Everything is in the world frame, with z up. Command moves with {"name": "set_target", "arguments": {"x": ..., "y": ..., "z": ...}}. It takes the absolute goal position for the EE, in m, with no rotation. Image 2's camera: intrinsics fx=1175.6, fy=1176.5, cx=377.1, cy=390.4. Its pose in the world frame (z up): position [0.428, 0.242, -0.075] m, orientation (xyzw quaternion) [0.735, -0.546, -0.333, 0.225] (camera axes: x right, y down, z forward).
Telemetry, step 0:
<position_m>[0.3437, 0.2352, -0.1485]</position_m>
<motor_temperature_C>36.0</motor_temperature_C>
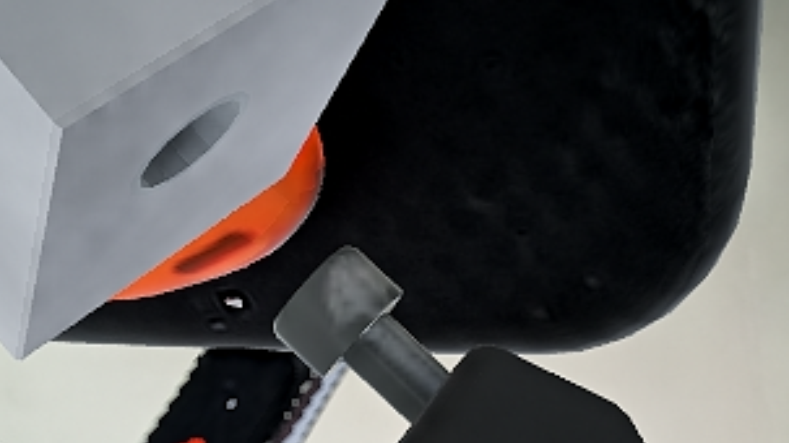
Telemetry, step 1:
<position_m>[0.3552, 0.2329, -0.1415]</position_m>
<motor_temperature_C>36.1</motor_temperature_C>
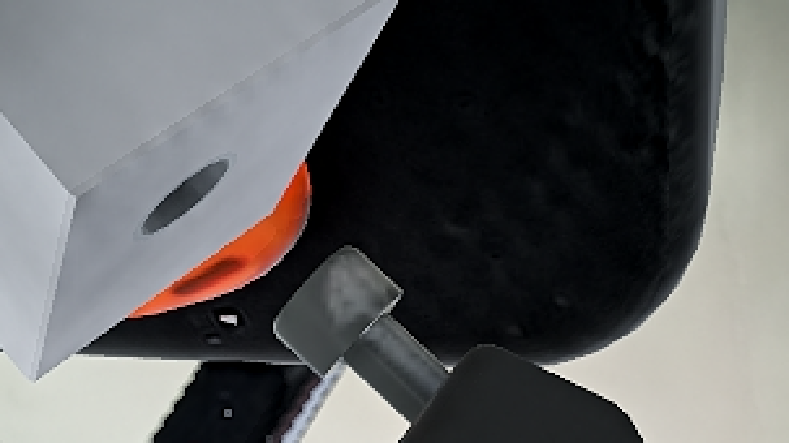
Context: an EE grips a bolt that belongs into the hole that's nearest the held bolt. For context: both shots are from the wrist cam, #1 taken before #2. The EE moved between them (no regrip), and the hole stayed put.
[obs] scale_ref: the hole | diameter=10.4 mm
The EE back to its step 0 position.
{"name": "set_target", "arguments": {"x": 0.3437, "y": 0.2352, "z": -0.1485}}
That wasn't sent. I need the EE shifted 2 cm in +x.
{"name": "set_target", "arguments": {"x": 0.3752, "y": 0.2329, "z": -0.1415}}
